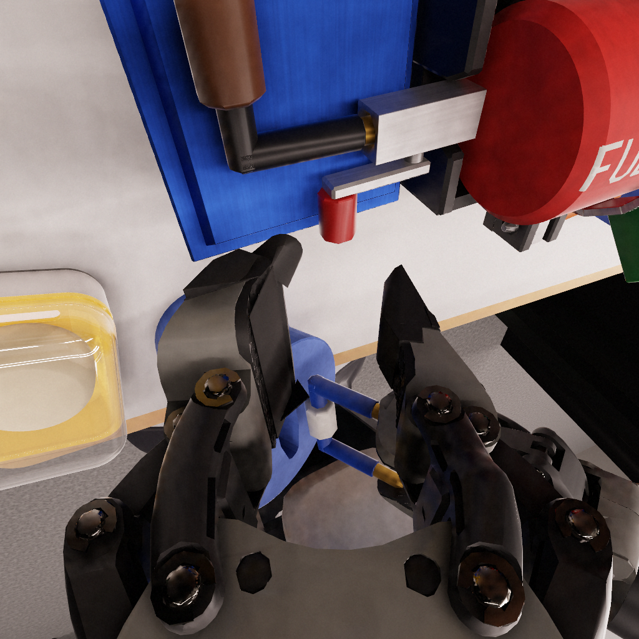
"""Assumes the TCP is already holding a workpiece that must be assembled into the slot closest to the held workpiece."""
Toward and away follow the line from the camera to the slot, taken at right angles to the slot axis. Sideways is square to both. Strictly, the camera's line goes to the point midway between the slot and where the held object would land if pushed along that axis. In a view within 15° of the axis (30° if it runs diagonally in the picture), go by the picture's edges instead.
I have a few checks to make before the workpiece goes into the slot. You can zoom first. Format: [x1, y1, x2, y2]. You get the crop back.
[210, 300, 420, 510]
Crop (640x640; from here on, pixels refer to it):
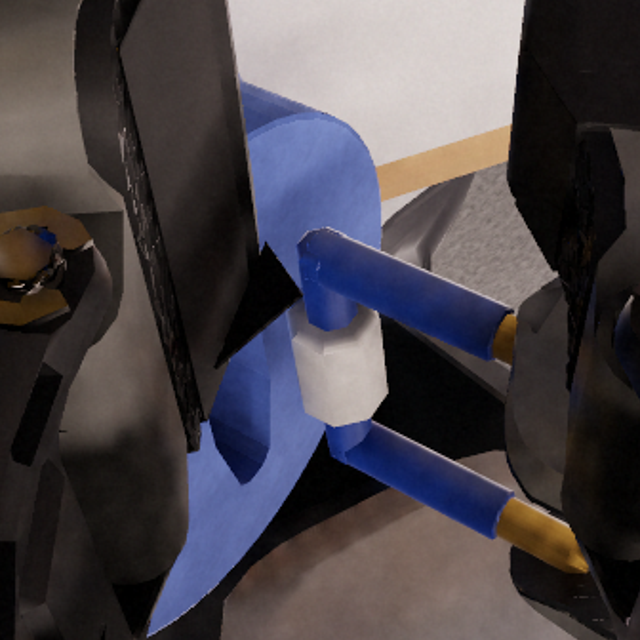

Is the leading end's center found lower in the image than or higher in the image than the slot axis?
Higher

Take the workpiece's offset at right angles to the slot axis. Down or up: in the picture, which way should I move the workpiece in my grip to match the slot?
down

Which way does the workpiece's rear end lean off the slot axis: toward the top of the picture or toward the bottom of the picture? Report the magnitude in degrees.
0°

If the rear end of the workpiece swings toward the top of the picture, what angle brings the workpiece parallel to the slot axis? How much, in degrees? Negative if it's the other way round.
0

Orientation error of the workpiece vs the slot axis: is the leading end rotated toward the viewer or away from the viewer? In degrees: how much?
0°
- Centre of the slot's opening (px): [236, 378]
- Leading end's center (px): [302, 336]
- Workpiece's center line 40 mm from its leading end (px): [469, 416]
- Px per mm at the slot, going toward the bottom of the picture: 4.8
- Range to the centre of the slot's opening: 28.1 cm
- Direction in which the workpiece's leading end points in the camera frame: [-0.83, -0.29, 0.47]
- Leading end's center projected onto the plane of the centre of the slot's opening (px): [262, 316]
